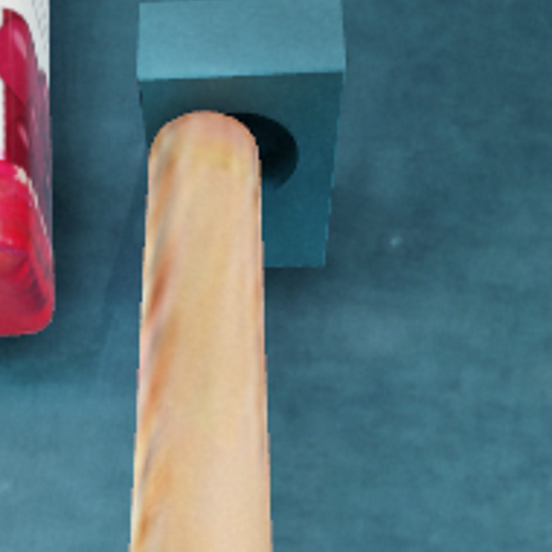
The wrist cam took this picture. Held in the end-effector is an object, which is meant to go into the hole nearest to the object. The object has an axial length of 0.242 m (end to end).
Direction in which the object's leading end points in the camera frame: [0.01, -0.87, 0.50]
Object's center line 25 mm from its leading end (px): [203, 230]
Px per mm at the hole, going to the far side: 3.0
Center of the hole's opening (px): [237, 159]
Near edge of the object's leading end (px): [202, 108]
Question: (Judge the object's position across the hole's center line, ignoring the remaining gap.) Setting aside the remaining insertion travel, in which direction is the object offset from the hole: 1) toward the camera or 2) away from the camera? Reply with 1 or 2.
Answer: 1
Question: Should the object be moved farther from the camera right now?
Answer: Yes
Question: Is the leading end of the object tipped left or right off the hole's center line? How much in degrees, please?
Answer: 0 deg
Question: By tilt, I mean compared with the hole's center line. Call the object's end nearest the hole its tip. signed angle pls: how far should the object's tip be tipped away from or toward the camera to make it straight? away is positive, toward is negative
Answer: -6°
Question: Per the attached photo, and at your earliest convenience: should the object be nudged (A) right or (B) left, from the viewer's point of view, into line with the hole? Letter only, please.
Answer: A
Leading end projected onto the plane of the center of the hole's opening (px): [204, 147]
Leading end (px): [204, 154]
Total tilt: 6 deg
